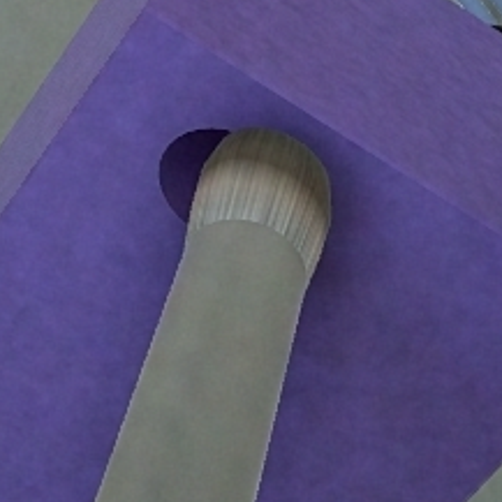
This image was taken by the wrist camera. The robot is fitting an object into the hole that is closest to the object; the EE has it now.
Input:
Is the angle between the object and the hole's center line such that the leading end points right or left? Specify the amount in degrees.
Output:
right, 5°
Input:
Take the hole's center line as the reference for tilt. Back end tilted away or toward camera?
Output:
away
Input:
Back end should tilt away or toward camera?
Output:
toward
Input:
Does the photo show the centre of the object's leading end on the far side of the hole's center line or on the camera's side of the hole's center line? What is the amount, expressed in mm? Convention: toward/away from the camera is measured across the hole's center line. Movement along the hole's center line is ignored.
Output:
camera's side, 4 mm
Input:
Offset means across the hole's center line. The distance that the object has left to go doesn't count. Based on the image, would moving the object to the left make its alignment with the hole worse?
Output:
No
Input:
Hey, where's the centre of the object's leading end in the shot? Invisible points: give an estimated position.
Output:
(276, 159)
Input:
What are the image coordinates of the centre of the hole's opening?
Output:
(225, 186)
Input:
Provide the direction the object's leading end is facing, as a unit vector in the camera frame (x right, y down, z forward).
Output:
[0.23, -0.47, 0.85]
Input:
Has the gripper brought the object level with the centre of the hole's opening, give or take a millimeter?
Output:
yes
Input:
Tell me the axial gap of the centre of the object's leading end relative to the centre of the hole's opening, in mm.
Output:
1 mm
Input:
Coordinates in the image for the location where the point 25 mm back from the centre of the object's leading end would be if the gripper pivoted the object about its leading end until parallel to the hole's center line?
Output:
(251, 358)
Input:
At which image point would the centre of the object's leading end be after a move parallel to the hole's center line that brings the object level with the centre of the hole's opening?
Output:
(277, 153)
